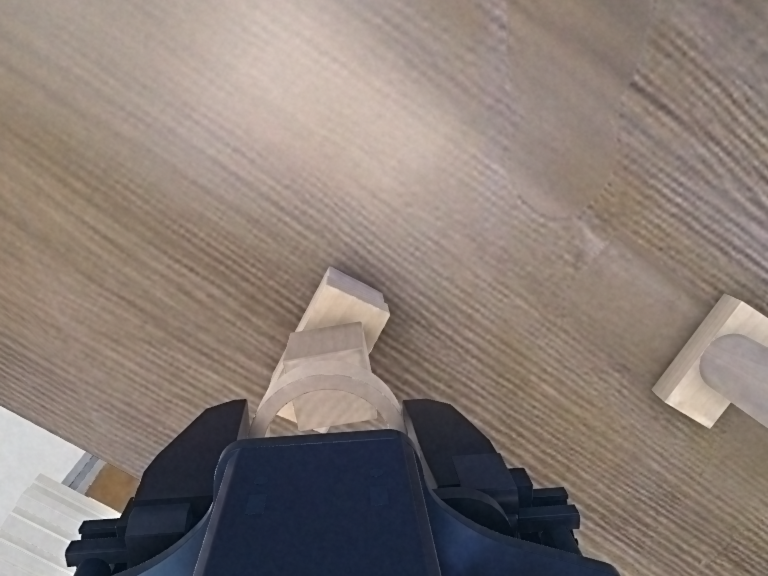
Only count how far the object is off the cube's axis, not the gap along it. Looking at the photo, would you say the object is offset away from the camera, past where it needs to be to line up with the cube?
No
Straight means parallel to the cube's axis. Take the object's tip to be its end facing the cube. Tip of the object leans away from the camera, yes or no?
Yes
